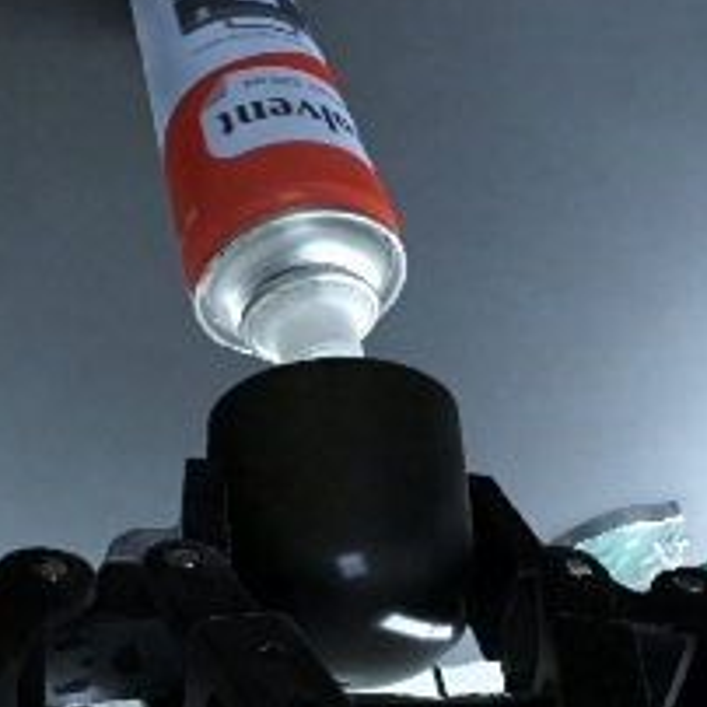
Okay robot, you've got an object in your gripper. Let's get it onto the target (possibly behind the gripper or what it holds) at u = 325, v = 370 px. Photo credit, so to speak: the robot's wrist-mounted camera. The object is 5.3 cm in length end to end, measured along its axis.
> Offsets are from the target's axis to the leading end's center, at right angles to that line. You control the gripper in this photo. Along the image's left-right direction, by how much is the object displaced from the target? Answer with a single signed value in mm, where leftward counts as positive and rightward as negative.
+1.6 mm
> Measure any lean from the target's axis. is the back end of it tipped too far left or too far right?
left
